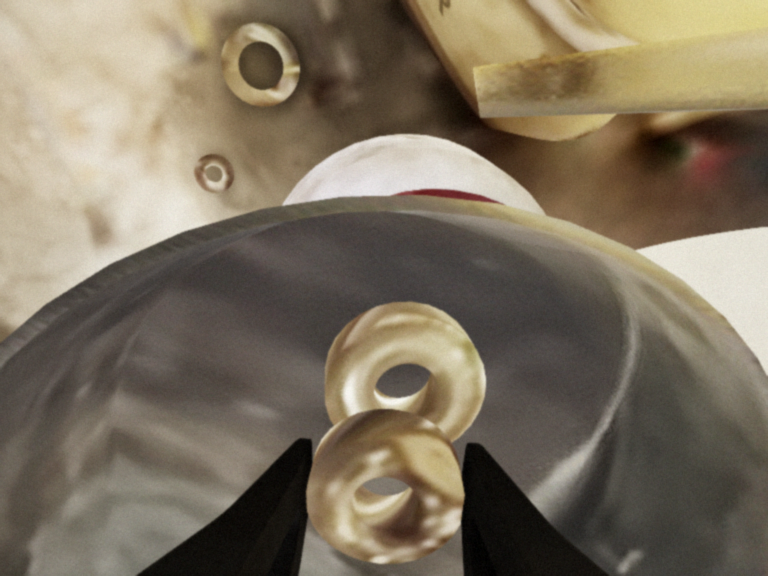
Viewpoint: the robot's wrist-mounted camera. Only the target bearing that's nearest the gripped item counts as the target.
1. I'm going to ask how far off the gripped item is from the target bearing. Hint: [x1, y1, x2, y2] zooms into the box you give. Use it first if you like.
[210, 176, 610, 576]
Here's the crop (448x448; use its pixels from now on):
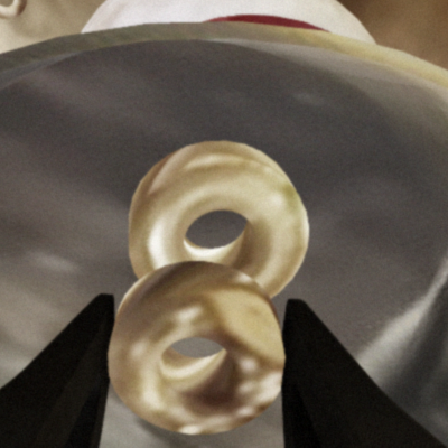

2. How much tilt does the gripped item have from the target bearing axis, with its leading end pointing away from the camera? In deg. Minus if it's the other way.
2

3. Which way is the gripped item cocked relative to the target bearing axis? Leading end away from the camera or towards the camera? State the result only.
away

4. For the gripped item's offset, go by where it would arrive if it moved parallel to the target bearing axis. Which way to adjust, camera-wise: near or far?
Near.

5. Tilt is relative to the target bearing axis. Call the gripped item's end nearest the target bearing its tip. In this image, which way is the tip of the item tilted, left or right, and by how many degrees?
Right, 8 degrees

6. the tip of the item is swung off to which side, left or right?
right

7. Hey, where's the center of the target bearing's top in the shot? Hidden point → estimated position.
(220,242)

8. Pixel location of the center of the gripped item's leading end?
(197,331)

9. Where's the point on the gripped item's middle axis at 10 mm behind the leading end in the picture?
(195,367)

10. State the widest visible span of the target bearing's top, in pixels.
182

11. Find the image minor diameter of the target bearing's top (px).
156

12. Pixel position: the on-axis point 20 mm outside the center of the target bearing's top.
(235,299)

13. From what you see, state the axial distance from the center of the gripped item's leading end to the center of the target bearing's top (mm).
11.8

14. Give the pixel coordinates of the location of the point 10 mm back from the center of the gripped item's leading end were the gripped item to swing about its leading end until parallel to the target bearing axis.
(203,367)

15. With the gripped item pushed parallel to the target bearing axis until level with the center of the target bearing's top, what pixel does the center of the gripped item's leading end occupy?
(191,295)
